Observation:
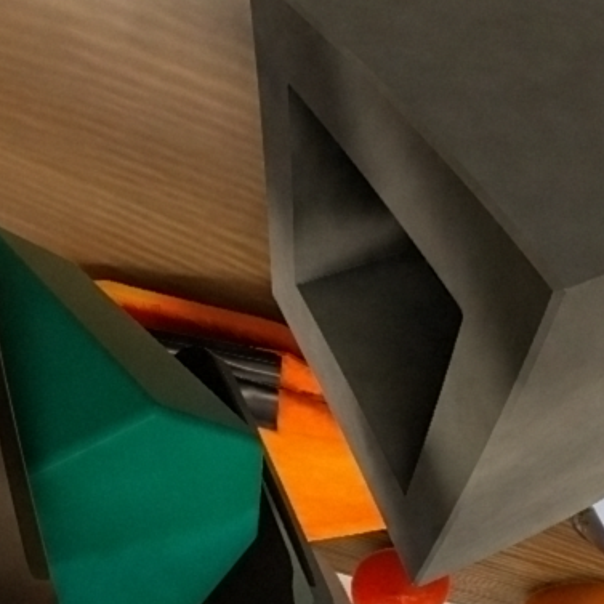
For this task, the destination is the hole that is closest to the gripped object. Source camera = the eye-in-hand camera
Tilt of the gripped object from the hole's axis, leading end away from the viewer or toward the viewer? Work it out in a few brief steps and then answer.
If it were straight, the gripped object would be seen about 89° from end-on
It's seen about 69° from end-on
Its tail end leans 89 - 69 = 20° toward the viewer, so its leading end points away from the viewer
=> away
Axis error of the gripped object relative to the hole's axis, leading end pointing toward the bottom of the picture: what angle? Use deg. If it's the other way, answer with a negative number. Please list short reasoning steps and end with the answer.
Leading end at x=158, y=387
10 mm back along its center line: x=84, y=422
If it were straight, that would be at x=77, y=412
The difference has a component of 10.8 px toward the bottom of the picture
At about 8.58 px/mm, that's 10.8 / 8.58 = 1.3 mm
Its tail end leans asin(1.3 / 10) = 7° that way, so its leading end points toward the top of the picture
=> -7
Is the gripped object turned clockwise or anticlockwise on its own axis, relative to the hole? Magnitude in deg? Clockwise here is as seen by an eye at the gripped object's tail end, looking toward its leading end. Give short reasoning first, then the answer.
Across its leading end, its midline runs from x=81, y=308 to x=263, y=493
Matched to the hole, that would run from x=78, y=288 to x=260, y=512
So it's rolled about 10° anticlockwise
=> 10 degrees anticlockwise
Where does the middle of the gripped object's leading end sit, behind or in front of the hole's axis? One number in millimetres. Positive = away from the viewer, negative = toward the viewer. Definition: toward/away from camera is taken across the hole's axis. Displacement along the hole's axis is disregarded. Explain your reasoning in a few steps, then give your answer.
Leading end at x=158, y=387, hole at x=354, y=293
Gap along the axis ≈ 26.6 mm
Pushed straight in, it lands at x=363, y=320
Its miss has a component of 0.8 px toward the viewer
Scale that way ≈ 2.57 px/mm
Offset = 0.8 / 2.57 = 0.3 mm
=> -0.3
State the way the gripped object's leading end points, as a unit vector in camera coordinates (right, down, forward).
[0.85, -0.37, 0.38]
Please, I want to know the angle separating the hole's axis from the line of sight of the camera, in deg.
71
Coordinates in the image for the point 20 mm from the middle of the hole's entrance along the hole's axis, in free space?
x=202, y=341
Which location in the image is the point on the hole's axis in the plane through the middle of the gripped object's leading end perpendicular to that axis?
x=149, y=358
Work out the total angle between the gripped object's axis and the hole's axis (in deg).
22
